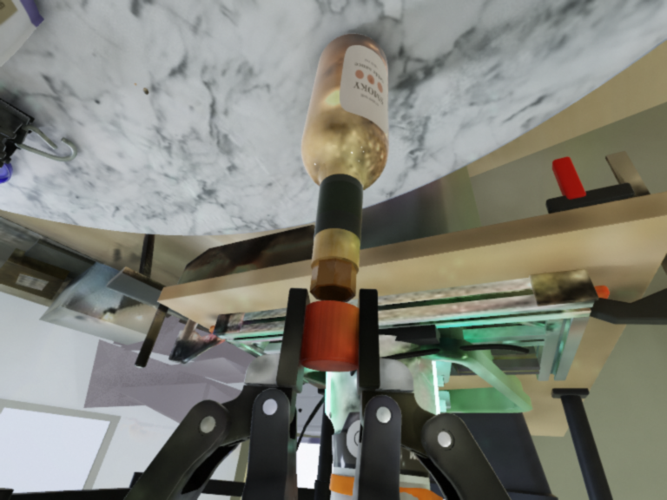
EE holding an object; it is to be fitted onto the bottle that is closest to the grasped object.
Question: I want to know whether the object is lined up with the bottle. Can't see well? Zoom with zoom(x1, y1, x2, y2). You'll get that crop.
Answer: zoom(270, 250, 390, 370)
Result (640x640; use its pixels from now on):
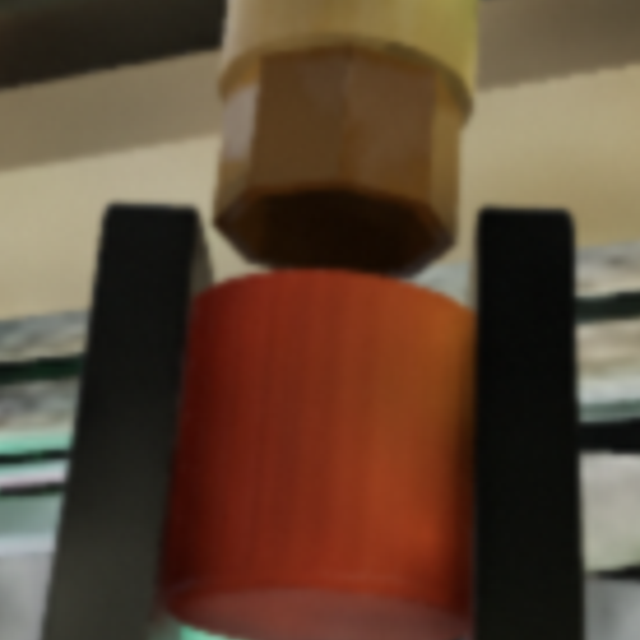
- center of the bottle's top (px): (335, 235)
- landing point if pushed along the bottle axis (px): (345, 247)
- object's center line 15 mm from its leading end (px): (324, 527)
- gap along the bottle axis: 6.7 mm
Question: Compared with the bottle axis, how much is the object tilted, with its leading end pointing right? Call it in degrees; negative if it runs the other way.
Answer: 0
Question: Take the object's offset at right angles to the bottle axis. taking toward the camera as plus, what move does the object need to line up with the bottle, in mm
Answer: +2.1 mm
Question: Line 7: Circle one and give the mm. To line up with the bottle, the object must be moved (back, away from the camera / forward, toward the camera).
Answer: Forward, toward the camera, 2.1 mm
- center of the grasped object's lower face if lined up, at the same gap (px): (328, 316)
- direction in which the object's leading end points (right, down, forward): [0.07, -0.85, 0.53]
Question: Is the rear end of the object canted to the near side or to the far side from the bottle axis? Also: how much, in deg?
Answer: 1 degree to the far side
